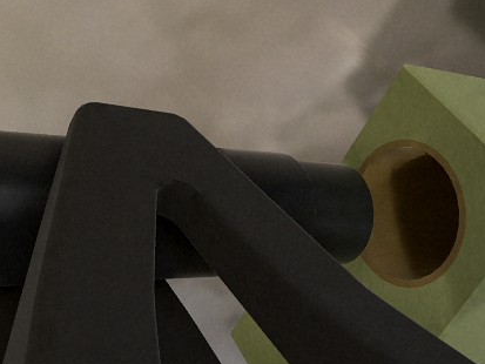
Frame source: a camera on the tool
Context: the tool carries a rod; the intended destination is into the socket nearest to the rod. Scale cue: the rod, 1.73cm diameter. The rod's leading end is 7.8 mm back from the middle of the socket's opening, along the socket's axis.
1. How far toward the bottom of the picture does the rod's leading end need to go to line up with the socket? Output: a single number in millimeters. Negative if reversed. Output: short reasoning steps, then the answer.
Leading end at (338, 213), socket at (403, 212)
Gap along the axis ≈ 7.8 mm
Pushed straight in, it lands at (371, 213)
Its miss has a component of 0.5 px toward the bottom of the picture
Scale that way ≈ 6.43 px/mm
Offset = 0.5 / 6.43 = 0.1 mm
=> -0.1
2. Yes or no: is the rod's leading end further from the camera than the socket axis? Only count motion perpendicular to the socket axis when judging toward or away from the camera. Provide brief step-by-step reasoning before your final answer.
Leading end at (338, 213), socket at (403, 212)
Gap along the axis ≈ 7.8 mm
Pushed straight in, it lands at (371, 213)
Its miss has a component of 32.3 px further from the camera
Scale that way ≈ 4.94 px/mm
Offset = 32.3 / 4.94 = 6.5 mm
=> Yes
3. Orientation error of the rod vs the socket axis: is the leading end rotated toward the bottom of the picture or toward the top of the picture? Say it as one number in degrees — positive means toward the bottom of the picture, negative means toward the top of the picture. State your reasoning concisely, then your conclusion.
Leading end at (338, 213)
50 mm back along its center line: (27, 207)
If it were straight, that would be at (41, 217)
The difference has a component of 10.1 px toward the top of the picture
At about 8.88 px/mm, that's 10.1 / 8.88 = 1.1 mm
Its rear end leans asin(1.1 / 50) = 1° that way, so its leading end points toward the bottom of the picture
=> 1
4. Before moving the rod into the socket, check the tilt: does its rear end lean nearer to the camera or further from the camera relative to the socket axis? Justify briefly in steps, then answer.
Leading end at (338, 213)
50 mm back along its center line: (27, 207)
If it were straight, that would be at (41, 217)
The difference has a component of 15.9 px further from the camera
At about 4.15 px/mm, that's 15.9 / 4.15 = 3.8 mm
Its rear end leans asin(3.8 / 50) = 4° that way, so its leading end points nearer to the camera
=> Further
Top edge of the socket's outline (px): (400, 146)
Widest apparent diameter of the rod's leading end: 101 px
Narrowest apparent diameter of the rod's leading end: 68 px
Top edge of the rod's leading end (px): (338, 163)
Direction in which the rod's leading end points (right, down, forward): [0.77, 0.14, 0.62]
